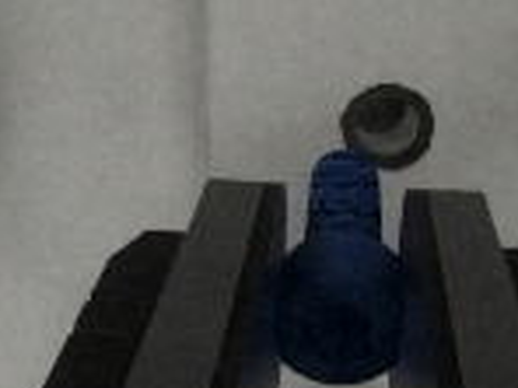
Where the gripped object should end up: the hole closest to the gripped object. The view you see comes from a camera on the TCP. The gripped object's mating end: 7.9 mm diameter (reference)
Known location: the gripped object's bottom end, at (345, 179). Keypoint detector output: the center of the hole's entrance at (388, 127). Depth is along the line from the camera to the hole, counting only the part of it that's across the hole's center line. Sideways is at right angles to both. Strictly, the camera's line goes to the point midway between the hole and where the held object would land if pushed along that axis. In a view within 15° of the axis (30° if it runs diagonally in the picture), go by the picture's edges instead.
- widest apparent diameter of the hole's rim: 65 px
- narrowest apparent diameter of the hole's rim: 60 px
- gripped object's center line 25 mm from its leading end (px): (340, 316)
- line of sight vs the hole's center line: 21°
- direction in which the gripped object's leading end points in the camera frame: [0.07, -0.44, 0.90]
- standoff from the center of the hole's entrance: 16.9 mm
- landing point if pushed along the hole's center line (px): (332, 131)
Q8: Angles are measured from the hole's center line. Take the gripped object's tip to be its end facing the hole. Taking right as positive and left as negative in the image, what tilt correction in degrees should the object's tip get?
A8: -8°
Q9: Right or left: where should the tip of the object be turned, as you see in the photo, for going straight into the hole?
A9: left
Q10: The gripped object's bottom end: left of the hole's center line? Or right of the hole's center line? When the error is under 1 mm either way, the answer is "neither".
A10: left
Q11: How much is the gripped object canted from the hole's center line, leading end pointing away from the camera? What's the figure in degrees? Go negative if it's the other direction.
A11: -4
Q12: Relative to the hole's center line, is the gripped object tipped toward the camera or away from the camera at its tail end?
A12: away
